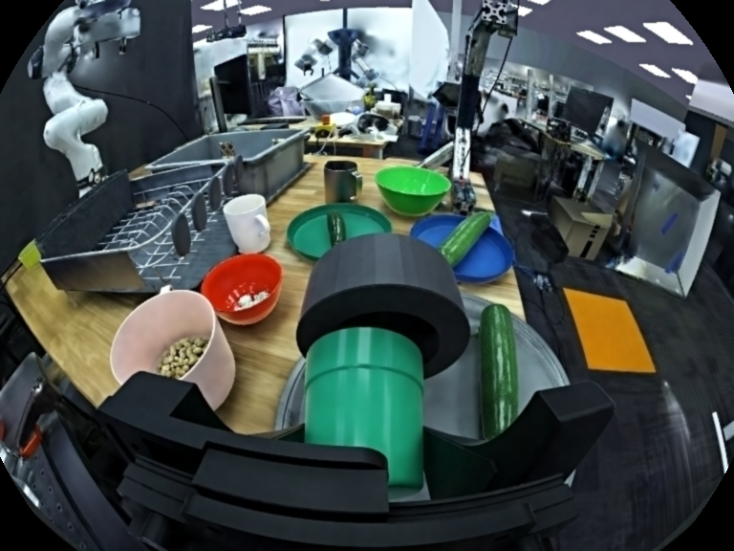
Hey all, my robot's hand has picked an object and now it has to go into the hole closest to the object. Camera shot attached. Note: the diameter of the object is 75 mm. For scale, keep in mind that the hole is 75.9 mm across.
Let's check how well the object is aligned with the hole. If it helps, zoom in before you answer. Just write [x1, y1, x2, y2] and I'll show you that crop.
[190, 230, 450, 490]
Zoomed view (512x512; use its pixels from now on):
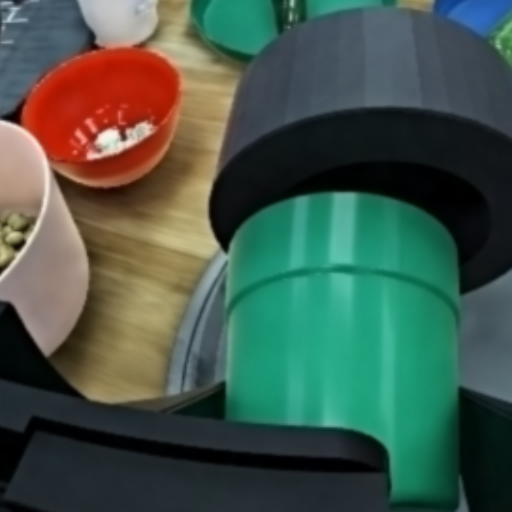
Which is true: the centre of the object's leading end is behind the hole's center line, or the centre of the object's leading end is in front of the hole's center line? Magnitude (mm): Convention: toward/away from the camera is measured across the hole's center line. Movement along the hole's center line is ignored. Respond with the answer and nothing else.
behind, 1.2 mm
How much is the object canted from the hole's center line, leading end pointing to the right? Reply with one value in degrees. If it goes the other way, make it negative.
-1
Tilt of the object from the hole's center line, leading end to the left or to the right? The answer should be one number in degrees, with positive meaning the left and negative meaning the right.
1
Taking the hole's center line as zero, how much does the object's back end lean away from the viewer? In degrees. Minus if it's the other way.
-4
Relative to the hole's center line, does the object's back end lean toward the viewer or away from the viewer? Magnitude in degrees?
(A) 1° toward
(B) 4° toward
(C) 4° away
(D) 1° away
B
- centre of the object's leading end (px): (342, 266)
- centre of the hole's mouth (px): (381, 234)
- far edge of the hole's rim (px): (378, 287)
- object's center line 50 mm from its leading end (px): (341, 409)
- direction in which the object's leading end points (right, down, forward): [0.00, -0.60, 0.80]
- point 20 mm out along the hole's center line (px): (382, 285)
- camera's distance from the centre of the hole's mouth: 19.0 cm
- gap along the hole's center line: 12.0 mm
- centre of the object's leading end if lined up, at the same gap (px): (381, 264)
